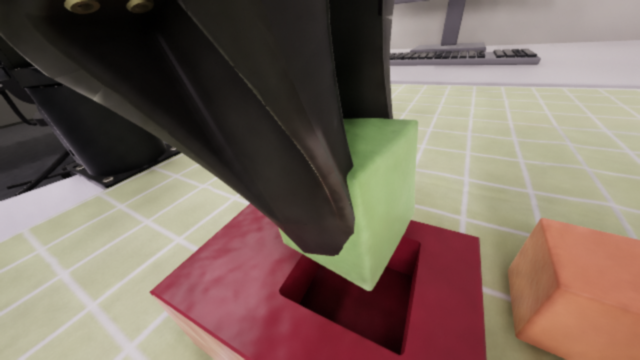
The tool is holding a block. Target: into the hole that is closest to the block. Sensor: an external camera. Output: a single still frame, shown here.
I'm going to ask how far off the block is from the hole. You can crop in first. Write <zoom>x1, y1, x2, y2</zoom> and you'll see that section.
<zoom>160, 70, 450, 360</zoom>
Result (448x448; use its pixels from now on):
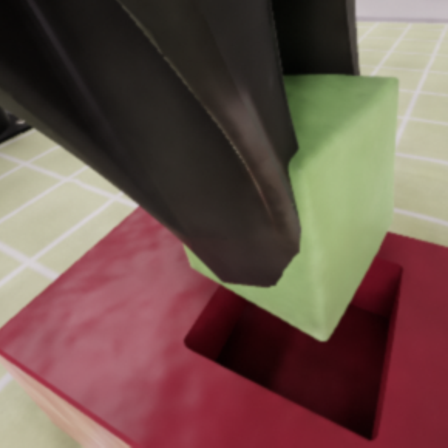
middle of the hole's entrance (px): (302, 301)
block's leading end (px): (293, 242)
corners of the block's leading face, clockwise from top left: (186, 265), (274, 183), (399, 220), (325, 344)
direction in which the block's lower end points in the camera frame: [0.16, 0.84, 0.52]
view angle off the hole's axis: 36°
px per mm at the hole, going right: 4.7
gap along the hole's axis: 7.5 mm
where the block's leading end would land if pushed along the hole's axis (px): (293, 265)
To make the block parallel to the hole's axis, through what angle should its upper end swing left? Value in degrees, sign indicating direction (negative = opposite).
-5
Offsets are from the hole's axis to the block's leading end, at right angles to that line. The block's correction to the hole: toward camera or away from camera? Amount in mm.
Toward camera, 10.0 mm.
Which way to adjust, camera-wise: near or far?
Near.
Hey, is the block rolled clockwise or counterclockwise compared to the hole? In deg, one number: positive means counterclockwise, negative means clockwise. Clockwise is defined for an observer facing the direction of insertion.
-11
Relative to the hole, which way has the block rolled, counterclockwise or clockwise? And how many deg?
11° clockwise
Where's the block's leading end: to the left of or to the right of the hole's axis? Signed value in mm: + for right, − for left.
-2.0
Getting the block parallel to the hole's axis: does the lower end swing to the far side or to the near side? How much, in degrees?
1° to the far side
